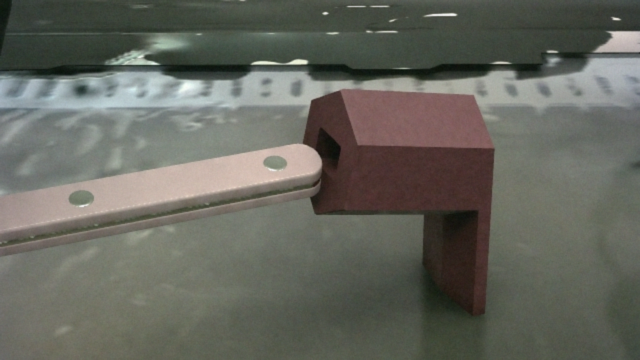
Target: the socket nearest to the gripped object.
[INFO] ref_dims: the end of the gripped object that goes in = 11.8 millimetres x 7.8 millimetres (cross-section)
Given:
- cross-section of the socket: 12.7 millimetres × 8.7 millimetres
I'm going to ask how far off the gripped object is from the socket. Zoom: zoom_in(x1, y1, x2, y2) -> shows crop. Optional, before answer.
zoom_in(170, 10, 390, 230)
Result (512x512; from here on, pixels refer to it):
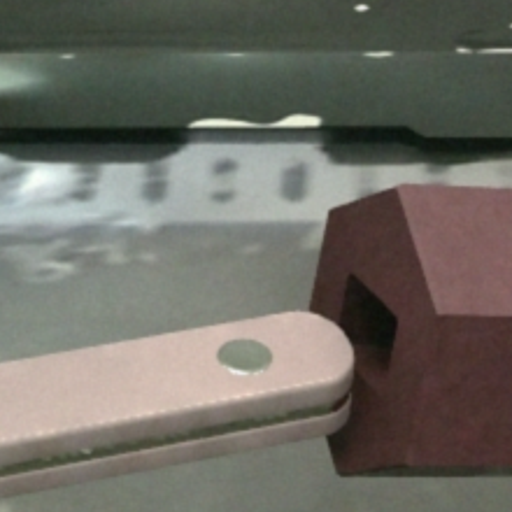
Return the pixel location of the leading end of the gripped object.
(347, 366)
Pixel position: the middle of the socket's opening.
(365, 333)
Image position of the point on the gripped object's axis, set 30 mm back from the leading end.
(64, 417)
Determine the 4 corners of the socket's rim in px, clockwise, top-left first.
(349, 269), (399, 318), (382, 398), (333, 347)
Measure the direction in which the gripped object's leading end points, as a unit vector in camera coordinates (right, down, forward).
[0.93, -0.17, 0.33]
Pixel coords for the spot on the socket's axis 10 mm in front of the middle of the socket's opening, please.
(275, 331)
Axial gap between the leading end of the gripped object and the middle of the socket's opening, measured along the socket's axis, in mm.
1.3 mm
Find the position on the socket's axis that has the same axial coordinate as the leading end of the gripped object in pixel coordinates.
(354, 332)
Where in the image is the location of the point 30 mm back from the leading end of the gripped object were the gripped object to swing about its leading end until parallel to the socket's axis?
(68, 362)
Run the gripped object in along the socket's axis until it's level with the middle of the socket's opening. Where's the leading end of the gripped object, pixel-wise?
(358, 366)
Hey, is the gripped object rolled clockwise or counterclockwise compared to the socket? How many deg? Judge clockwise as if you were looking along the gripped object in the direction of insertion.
Clockwise, 15°
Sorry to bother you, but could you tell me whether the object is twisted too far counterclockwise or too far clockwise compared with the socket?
Clockwise
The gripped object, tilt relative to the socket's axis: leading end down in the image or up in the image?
Up
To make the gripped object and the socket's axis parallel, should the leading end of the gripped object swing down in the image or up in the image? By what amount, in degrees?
Down, 11°
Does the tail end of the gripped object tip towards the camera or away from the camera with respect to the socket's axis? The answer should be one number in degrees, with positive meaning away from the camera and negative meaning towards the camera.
6
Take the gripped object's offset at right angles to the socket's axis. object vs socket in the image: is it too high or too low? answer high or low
low
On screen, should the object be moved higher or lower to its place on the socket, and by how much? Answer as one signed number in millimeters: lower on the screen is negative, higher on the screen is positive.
+3.4 mm
